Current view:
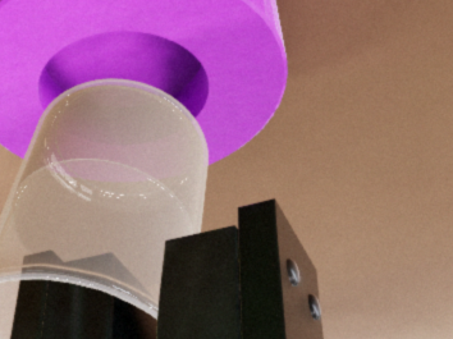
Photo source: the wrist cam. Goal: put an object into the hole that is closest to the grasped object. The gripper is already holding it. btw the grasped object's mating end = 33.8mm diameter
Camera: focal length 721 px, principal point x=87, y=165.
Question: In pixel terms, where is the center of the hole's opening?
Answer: x=122, y=93

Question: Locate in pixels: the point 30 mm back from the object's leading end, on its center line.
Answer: x=94, y=255

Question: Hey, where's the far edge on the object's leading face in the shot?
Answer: x=120, y=200

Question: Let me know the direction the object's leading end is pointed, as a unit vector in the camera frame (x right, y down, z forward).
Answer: [0.20, -0.65, 0.73]

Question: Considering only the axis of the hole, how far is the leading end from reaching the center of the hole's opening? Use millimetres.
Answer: 11 mm

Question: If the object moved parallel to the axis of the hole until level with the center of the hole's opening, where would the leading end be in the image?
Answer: x=122, y=99

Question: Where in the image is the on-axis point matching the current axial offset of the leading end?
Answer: x=123, y=136

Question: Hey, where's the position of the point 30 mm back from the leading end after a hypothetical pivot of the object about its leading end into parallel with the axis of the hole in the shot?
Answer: x=124, y=280

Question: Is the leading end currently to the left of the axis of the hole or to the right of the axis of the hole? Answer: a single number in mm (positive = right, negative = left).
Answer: 0

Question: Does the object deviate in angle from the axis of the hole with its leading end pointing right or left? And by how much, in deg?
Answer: Right, 9 degrees

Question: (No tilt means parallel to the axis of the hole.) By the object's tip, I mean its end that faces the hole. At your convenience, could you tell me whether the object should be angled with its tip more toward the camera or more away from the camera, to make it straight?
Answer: Toward

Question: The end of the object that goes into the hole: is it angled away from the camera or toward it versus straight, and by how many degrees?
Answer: Away from the camera, 13°

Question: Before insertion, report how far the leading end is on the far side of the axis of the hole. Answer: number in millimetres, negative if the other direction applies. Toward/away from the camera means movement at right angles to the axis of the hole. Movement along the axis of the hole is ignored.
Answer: 2

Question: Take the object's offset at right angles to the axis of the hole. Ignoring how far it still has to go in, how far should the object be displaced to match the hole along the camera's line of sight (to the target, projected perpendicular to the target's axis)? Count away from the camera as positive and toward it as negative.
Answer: -2 mm

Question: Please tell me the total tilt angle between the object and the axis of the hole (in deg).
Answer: 16 degrees
